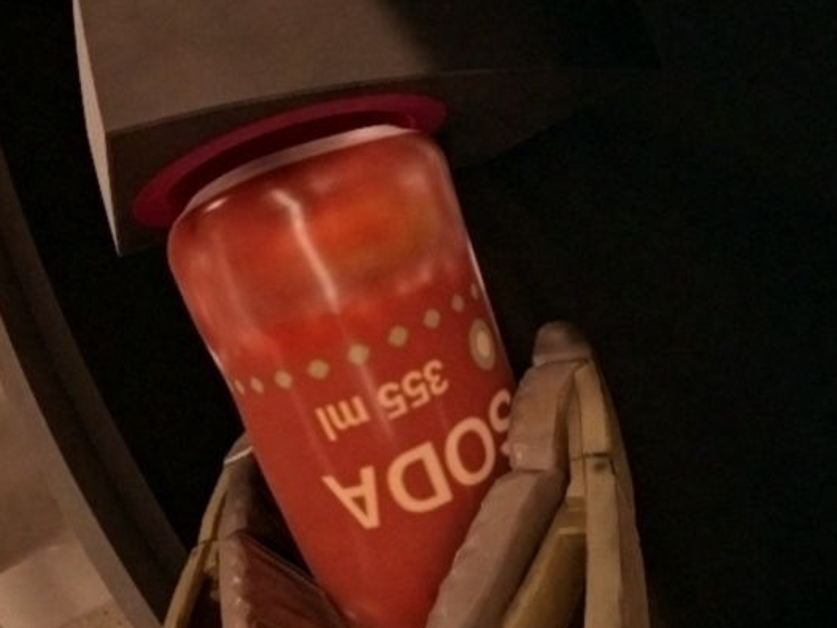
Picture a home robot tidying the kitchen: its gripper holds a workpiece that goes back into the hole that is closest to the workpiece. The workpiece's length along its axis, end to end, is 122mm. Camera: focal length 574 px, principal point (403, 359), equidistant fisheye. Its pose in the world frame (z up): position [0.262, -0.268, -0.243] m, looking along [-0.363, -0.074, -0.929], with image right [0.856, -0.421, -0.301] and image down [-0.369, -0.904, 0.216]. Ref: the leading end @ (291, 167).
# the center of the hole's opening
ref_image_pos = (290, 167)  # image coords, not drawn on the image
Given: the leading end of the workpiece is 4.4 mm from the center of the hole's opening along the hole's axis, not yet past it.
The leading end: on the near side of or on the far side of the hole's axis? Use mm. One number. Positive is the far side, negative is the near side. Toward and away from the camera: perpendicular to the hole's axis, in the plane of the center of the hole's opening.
-16.0
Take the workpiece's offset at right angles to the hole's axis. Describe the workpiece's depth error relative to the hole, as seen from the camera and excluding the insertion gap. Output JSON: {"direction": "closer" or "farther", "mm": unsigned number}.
{"direction": "closer", "mm": 16.0}
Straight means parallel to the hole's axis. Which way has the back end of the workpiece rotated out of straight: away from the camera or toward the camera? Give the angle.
Away from the camera, 3.9°
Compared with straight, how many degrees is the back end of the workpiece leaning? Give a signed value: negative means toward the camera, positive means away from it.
+3.9°
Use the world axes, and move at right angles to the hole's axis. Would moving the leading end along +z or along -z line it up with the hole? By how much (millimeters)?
-z, 14.4 mm
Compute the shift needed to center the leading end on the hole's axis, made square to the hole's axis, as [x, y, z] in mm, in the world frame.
[-6.9, 0.8, -14.4]
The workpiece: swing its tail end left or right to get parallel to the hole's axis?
left
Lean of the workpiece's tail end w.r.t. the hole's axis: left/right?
right
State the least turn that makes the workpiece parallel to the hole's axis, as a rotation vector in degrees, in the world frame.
[-5, 1, -1]
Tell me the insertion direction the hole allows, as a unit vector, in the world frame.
[0.12, 0.99, 0.00]
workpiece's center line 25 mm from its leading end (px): (330, 269)
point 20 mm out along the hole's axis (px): (314, 240)
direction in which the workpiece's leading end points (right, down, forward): [-0.35, -0.92, -0.19]
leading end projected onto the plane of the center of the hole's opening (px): (285, 150)
